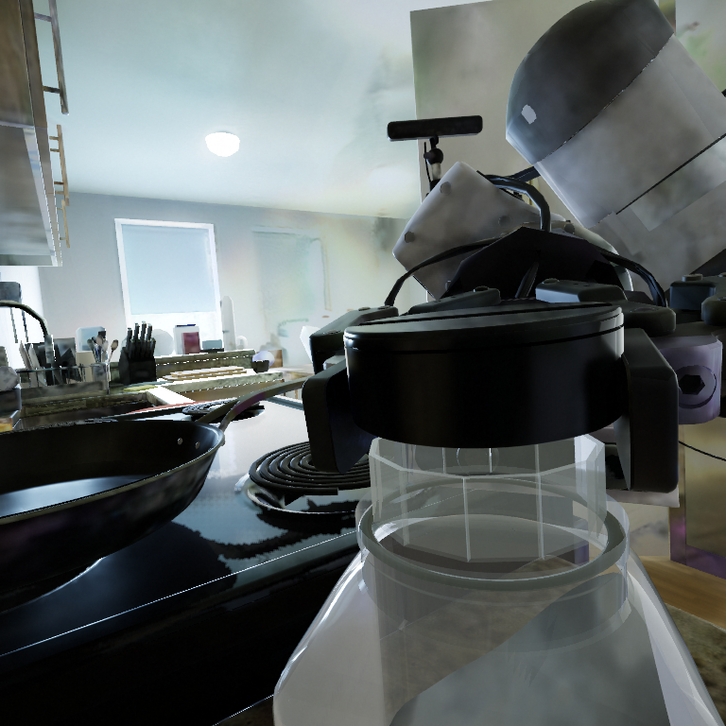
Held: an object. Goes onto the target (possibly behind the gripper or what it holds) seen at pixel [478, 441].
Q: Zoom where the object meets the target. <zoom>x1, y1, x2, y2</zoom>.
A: <zoom>260, 230, 680, 650</zoom>
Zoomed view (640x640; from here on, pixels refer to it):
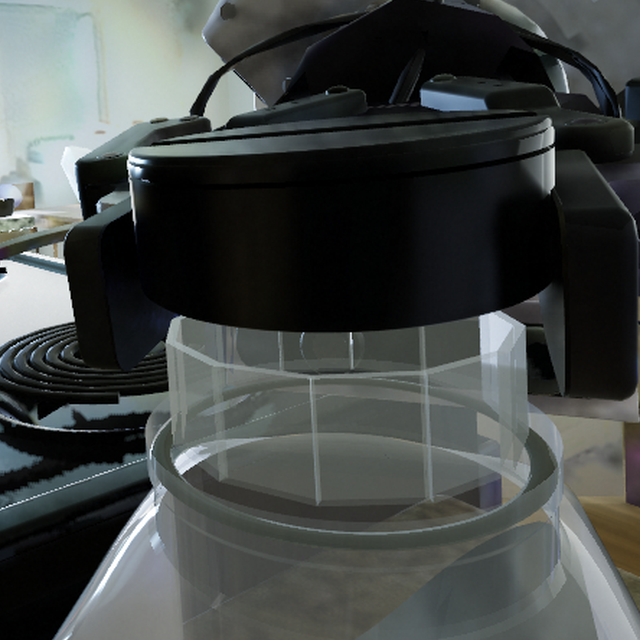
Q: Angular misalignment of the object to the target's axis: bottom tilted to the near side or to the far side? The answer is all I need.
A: far side
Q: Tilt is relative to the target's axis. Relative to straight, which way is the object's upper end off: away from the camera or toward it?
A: Its upper end is off toward the camera.
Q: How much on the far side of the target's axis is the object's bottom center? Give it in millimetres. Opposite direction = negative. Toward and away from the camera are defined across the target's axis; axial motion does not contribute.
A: 0
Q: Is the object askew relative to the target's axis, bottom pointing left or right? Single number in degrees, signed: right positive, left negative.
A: +0.7
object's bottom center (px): (333, 266)
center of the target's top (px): (333, 322)
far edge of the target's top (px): (332, 286)
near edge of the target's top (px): (336, 380)
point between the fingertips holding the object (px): (299, 327)
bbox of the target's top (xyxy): [167, 286, 523, 378]
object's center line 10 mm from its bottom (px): (329, 197)
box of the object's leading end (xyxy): [141, 225, 556, 334]
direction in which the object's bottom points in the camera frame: [0.10, 0.98, 0.15]
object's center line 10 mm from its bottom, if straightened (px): (329, 196)
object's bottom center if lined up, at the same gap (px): (330, 266)
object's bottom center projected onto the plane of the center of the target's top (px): (336, 322)
